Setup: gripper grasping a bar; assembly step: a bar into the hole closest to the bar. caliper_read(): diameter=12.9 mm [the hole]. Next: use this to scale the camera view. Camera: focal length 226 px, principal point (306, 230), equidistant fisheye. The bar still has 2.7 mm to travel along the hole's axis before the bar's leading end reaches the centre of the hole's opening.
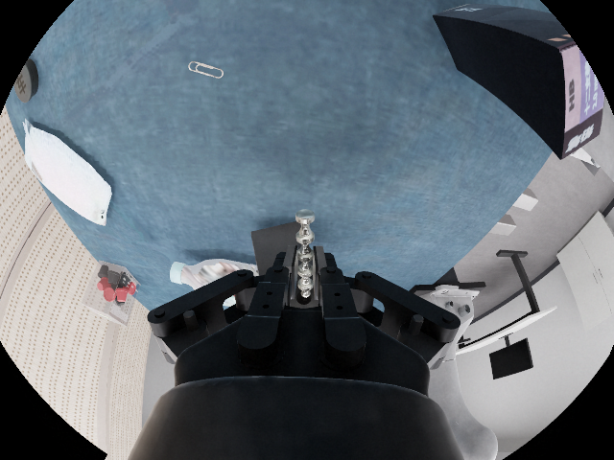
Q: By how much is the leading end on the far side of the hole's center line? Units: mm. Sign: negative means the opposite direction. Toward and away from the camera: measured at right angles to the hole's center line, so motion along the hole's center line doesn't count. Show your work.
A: Leading end at (305, 294), hole at (303, 297)
Gap along the axis ≈ 2.7 mm
Pushed straight in, it lands at (305, 295)
Its miss has a component of 1.8 px farther from the camera
Scale that way ≈ 1.07 px/mm
Offset = 1.8 / 1.07 = 1.7 mm
Answer: +1.7
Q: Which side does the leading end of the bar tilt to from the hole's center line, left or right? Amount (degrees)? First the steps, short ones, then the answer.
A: Leading end at (305, 294)
50 mm back along its center line: (305, 249)
If it were straight, that would be at (305, 264)
The difference has a component of 0.5 px right
At about 1.48 px/mm, that's 0.5 / 1.48 = 0.3 mm
Its rear end leans asin(0.3 / 50) = 0° that way
Answer: 0 degrees
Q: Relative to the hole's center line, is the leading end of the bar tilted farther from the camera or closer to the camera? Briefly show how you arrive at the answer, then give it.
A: Leading end at (305, 294)
50 mm back along its center line: (305, 249)
If it were straight, that would be at (305, 264)
The difference has a component of 16.6 px farther from the camera
At about 1.24 px/mm, that's 16.6 / 1.24 = 13.4 mm
Its rear end leans asin(13.4 / 50) = 16° that way, so its leading end points closer to the camera
Answer: Closer
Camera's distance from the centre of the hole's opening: 19.5 cm
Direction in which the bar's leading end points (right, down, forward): [0.00, 0.82, 0.57]
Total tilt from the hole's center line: 15 degrees
